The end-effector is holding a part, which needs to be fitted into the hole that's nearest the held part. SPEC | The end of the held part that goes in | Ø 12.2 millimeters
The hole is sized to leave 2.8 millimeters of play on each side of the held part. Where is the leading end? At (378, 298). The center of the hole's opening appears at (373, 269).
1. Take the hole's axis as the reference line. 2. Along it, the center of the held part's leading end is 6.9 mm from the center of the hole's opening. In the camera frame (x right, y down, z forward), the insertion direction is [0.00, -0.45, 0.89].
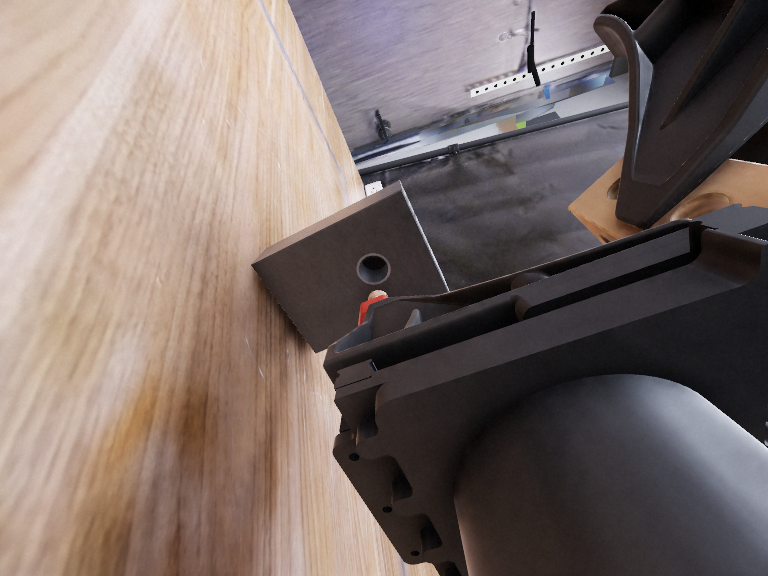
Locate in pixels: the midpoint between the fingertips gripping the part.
(389, 320)
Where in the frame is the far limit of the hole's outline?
(372, 282)
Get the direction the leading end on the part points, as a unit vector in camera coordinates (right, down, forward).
[-0.08, -0.40, 0.91]
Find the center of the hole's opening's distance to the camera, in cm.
20.1 cm
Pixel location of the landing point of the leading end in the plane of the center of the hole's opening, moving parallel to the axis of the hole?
(378, 293)
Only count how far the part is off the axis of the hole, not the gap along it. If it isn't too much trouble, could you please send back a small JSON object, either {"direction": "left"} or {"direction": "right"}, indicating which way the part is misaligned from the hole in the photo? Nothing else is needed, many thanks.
{"direction": "right"}
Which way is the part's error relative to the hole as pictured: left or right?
Right
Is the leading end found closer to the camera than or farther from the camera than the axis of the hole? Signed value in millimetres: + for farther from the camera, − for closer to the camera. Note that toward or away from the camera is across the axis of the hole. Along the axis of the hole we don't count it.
+16.2
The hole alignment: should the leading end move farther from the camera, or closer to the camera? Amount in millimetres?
16.2 mm closer
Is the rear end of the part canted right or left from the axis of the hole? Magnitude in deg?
Hard to tell from this view: somewhere between 14 degrees left and 16 degrees right. I'd look again from closer, or from another side.
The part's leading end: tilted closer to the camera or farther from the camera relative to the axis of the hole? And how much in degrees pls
Hard to tell from this view: somewhere between 18 degrees closer and 11 degrees farther. A closer look or another angle would help.
